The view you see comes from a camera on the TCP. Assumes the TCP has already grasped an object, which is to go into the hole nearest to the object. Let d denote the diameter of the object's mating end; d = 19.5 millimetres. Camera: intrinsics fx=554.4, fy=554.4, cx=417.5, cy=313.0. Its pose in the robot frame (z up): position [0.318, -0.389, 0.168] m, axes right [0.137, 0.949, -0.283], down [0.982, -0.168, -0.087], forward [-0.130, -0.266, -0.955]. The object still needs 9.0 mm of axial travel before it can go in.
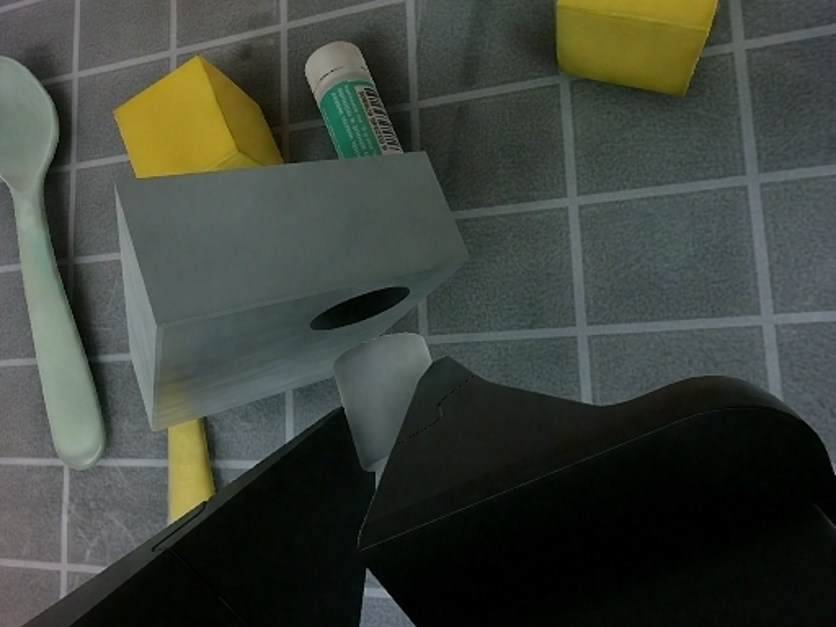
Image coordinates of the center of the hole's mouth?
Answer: (360, 309)
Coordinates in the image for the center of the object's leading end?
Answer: (378, 354)
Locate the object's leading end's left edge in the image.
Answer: (332, 369)
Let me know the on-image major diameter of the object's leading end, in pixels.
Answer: 96 px
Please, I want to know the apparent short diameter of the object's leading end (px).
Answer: 31 px
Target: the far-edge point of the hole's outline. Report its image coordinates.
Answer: (364, 320)
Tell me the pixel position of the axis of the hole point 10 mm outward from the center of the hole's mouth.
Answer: (377, 356)
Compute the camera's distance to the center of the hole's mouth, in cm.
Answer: 11.0 cm
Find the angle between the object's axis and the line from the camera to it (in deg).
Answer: 71 degrees
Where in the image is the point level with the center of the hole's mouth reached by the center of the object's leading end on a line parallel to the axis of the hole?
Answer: (363, 313)
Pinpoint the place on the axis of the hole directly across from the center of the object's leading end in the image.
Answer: (376, 351)
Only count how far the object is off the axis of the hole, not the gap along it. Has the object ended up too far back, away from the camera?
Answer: Yes
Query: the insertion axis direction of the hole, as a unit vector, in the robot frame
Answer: [-0.97, -0.24, 0.00]
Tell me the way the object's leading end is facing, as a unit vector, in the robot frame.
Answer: [-0.95, -0.24, -0.19]
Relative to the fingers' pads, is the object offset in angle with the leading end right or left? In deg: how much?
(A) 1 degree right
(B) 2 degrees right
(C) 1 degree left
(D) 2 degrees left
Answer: B
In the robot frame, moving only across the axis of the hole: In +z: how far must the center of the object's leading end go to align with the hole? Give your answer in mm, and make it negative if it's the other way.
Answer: 4.4
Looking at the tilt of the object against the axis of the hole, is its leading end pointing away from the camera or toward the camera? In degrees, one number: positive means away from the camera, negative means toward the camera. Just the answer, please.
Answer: 10
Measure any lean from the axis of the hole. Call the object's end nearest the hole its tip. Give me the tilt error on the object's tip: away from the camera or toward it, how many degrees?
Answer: Away from the camera, 10°
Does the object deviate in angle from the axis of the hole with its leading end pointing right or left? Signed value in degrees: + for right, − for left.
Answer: 3
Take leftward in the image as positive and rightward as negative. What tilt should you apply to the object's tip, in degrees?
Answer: 3°
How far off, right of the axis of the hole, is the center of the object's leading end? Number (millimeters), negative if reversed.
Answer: 0.3
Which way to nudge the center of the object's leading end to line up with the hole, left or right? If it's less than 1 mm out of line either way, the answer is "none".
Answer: none
